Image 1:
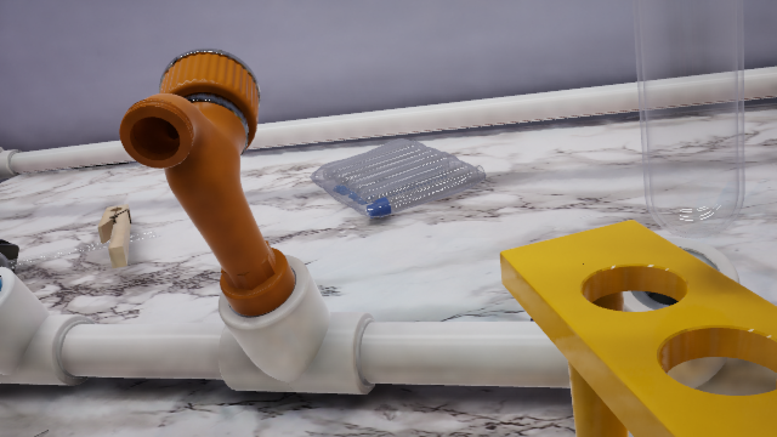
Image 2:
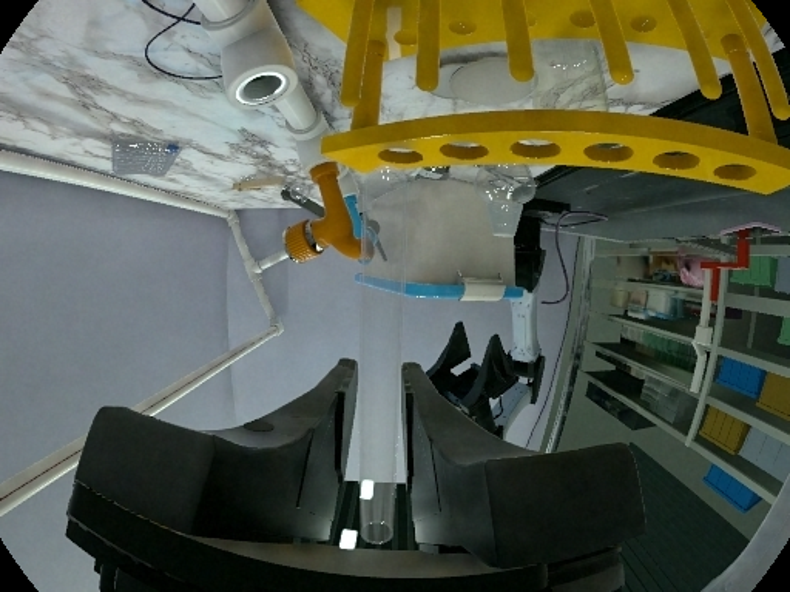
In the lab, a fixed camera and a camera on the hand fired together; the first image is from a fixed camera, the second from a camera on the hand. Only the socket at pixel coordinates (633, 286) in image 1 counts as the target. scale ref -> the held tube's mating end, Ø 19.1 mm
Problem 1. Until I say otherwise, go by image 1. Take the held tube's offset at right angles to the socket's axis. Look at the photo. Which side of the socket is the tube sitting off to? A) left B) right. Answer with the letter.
B

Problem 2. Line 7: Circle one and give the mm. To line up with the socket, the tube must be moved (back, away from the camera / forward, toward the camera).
Forward, toward the camera, 6.1 mm

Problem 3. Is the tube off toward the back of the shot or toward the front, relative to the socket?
Toward the back
